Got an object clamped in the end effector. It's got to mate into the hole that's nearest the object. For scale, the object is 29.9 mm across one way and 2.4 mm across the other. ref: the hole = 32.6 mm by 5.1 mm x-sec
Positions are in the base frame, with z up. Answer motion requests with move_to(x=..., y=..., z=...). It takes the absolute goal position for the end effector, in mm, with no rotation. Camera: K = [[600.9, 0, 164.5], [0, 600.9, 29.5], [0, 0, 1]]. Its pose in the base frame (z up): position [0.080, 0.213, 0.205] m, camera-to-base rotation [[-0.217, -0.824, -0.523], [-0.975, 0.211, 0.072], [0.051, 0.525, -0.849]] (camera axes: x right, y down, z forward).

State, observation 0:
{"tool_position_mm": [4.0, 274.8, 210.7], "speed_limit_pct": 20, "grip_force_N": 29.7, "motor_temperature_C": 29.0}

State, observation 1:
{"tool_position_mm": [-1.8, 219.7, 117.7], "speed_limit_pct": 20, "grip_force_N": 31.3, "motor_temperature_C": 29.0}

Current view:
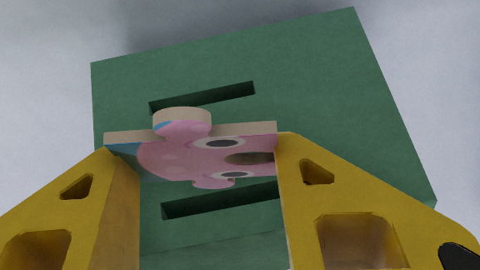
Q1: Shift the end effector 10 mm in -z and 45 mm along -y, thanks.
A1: move_to(x=-1.8, y=174.7, z=107.7)
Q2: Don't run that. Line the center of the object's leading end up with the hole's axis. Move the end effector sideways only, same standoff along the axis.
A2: move_to(x=0.3, y=220.4, z=111.6)
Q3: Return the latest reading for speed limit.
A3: 20%
